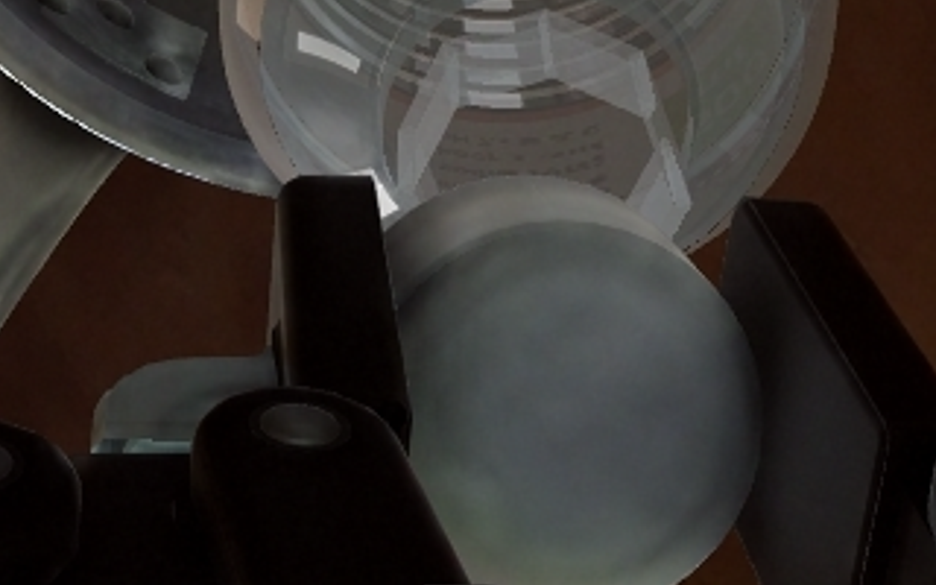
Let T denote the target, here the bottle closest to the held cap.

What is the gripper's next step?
Tilt the held cap's back end 8.4° left and 12.7° away from the camera, pivoting on its leading end. Shift the held cap 3.1 mm right and 4.1 mm towards the camera. Then guide it straight on.
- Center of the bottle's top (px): [542, 197]
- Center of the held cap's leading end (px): [519, 364]
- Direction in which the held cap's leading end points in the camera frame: [0.01, -0.12, 0.99]
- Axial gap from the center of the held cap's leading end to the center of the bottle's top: 21.2 mm
